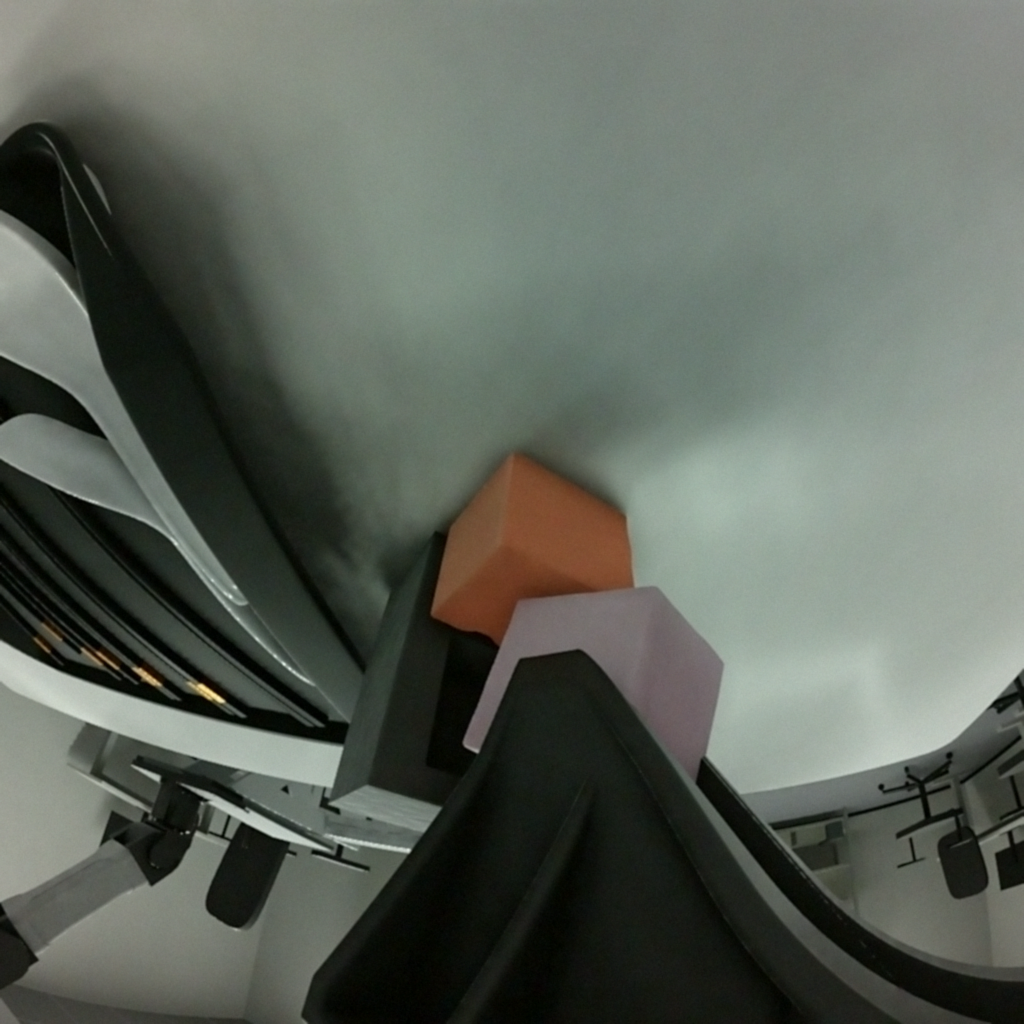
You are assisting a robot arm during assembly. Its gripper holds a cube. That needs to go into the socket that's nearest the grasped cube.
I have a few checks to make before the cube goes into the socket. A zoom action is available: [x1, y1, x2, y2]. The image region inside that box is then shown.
[290, 380, 760, 850]
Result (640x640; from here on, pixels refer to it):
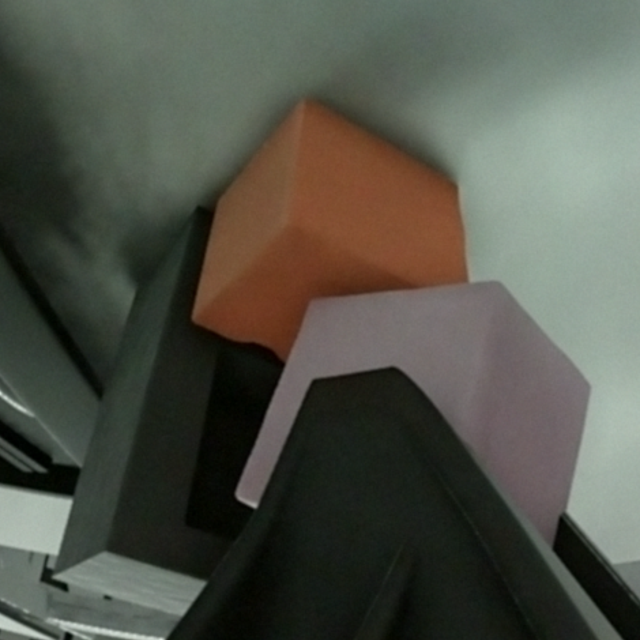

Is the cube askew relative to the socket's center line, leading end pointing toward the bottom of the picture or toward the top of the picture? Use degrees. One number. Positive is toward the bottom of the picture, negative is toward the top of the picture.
-26

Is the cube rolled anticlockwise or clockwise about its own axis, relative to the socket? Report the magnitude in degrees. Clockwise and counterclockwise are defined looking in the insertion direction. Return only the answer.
Clockwise, 3 deg

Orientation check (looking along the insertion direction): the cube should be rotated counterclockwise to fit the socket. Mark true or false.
True

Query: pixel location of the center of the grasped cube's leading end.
(342, 437)

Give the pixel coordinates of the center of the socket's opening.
(295, 460)

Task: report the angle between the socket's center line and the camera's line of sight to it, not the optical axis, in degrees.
36 deg

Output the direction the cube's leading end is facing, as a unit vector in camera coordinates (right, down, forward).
[-0.69, 0.18, 0.70]

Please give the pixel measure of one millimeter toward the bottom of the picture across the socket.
5.5

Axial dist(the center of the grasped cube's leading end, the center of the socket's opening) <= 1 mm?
No

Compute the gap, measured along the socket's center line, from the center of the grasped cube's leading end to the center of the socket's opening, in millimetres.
14.7 mm

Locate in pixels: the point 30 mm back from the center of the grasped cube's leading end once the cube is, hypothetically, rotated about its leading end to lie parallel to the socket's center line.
(466, 361)

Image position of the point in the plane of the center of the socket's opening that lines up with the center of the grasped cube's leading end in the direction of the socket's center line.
(296, 463)

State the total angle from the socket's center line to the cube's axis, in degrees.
26 deg
